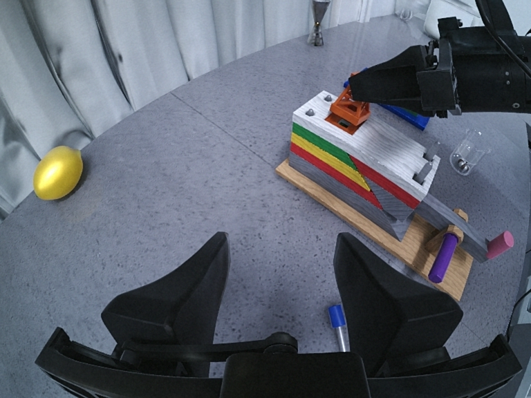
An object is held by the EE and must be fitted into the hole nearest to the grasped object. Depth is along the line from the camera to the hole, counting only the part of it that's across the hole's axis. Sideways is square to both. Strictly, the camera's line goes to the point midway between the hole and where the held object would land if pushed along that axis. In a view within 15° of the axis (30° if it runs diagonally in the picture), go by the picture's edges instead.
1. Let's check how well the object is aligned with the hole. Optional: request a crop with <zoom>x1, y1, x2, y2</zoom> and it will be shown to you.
<zoom>310, 60, 410, 160</zoom>
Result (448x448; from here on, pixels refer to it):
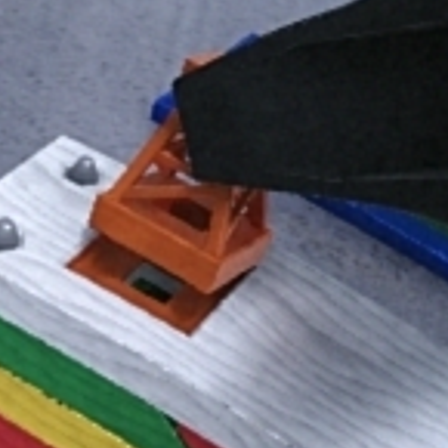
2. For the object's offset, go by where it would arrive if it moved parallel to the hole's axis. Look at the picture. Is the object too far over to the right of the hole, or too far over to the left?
right
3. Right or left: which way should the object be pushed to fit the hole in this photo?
It should be pushed to the left.
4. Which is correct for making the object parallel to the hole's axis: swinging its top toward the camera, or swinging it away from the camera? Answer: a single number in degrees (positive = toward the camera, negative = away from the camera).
11.7
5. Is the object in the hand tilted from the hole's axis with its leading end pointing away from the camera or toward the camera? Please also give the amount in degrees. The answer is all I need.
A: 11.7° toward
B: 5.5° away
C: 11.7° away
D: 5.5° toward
A
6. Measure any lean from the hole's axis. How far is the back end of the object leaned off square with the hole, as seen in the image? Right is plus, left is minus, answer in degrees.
4.2°
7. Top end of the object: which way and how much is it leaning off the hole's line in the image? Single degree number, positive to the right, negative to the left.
4.2°
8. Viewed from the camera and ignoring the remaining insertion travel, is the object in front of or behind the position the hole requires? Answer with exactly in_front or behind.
behind
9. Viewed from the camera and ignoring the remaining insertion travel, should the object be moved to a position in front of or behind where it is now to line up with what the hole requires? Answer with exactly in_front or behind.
in_front
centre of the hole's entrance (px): (159, 264)
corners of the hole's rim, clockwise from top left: (58, 262), (131, 200), (254, 267), (190, 336)
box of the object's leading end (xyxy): [84, 197, 262, 297]
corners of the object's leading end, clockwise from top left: (84, 226), (149, 197), (262, 262), (206, 297)
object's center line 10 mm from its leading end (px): (191, 203)
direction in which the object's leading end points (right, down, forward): [-0.14, 0.66, 0.74]
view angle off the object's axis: 66.3°
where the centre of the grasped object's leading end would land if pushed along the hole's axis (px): (172, 258)
